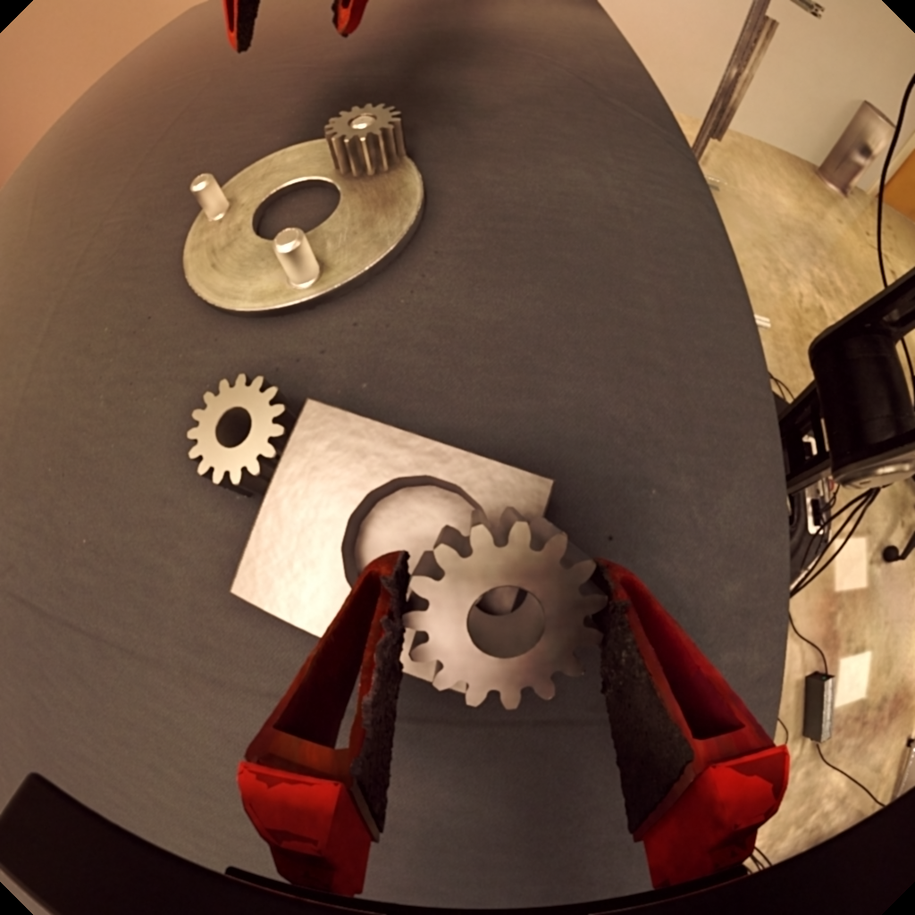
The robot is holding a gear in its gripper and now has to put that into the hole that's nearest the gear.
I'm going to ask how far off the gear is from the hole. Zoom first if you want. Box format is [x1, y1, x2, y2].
[250, 370, 770, 890]
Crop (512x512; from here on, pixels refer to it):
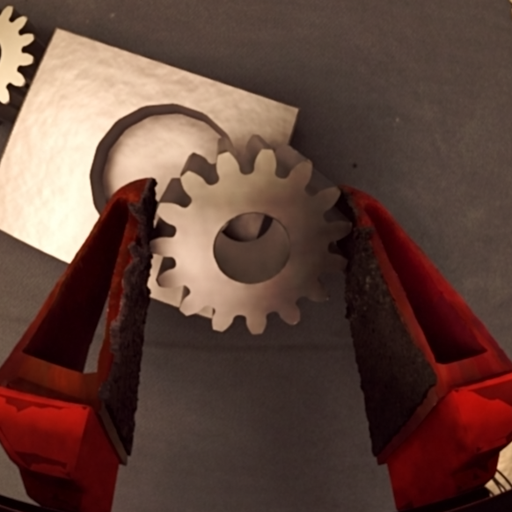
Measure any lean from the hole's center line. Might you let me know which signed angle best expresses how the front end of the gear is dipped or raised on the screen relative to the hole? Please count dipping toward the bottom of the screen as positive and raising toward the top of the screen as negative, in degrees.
-14°
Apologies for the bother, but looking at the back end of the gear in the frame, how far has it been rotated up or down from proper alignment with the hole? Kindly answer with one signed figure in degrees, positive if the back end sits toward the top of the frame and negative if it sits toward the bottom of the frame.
-14°
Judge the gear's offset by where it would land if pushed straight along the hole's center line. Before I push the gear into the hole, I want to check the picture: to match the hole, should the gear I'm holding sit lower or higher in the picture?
higher
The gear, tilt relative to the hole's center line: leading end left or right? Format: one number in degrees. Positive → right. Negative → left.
+1
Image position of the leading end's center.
[244, 214]
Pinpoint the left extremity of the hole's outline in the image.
[89, 176]
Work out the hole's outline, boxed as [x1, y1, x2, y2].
[90, 103, 241, 255]
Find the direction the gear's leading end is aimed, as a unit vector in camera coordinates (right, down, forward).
[0.03, 0.01, 1.00]
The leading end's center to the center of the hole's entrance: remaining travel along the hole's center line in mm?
Hard to tell when looking along the axis: roughly 0 to 11 mm. A side view would help.
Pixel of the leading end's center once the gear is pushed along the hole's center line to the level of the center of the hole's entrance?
[242, 213]
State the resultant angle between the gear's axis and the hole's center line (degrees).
14°
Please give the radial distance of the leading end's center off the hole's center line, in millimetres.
24 mm
